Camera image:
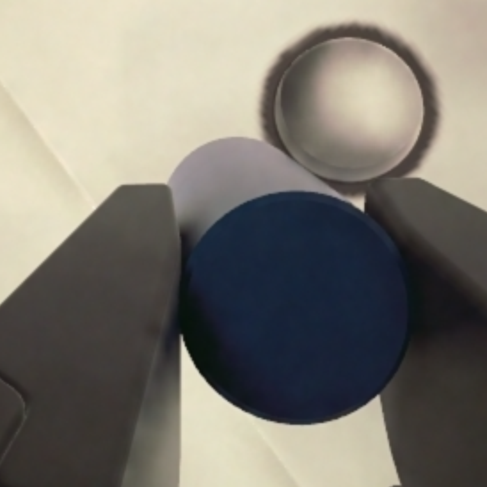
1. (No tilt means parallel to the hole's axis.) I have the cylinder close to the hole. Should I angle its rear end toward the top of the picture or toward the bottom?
Bottom
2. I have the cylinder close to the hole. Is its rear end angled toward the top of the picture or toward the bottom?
Top
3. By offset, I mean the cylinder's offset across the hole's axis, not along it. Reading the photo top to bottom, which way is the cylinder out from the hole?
Toward the bottom
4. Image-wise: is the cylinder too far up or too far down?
Too far down
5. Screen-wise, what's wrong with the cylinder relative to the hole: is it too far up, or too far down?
It's too far down on the screen.
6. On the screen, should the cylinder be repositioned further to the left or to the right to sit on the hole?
It should be repositioned further to the right.
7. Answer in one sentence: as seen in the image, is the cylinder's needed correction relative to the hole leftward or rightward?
Its needed correction is rightward.
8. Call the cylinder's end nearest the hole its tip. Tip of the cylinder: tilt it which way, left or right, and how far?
12° to the right
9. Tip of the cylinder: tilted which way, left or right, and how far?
12° to the left
